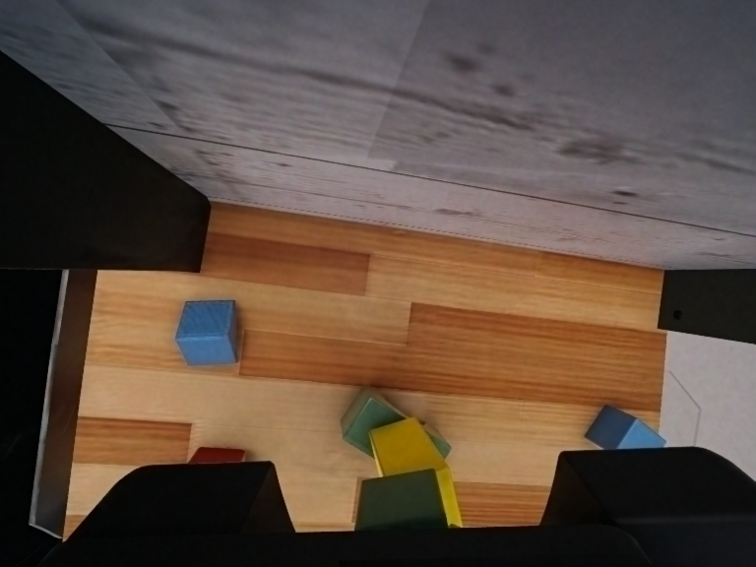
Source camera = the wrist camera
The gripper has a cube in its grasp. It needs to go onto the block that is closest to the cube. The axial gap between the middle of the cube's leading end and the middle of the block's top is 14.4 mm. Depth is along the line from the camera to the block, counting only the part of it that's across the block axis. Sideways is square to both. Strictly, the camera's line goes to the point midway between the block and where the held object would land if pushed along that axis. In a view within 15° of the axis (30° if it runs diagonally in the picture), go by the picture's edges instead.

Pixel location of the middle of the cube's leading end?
[404, 509]
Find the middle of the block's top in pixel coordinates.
[425, 508]
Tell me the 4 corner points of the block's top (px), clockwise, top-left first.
[386, 487], [449, 466], [464, 528], [401, 550]
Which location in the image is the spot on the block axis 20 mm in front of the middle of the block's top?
[440, 540]
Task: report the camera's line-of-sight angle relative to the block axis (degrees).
35.0°
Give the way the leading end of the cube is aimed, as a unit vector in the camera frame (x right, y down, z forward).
[0.03, -0.02, 1.00]
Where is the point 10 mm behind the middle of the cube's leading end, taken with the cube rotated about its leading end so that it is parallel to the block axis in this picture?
[410, 526]
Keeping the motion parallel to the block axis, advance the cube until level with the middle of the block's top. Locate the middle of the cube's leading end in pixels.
[397, 488]
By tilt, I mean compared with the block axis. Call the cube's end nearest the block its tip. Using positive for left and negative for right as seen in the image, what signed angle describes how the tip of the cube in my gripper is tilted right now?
-9.6°
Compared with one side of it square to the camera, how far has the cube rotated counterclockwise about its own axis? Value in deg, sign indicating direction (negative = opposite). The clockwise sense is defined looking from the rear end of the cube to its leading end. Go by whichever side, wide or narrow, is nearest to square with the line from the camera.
6.9
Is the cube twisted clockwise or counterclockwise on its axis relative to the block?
Clockwise
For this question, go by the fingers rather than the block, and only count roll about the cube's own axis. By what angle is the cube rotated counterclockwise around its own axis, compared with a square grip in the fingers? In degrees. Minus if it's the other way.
7.9
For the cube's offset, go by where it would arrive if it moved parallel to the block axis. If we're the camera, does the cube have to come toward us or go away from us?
away from us
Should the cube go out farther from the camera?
Yes
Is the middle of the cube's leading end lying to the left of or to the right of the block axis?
Left
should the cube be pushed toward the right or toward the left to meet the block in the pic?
toward the right
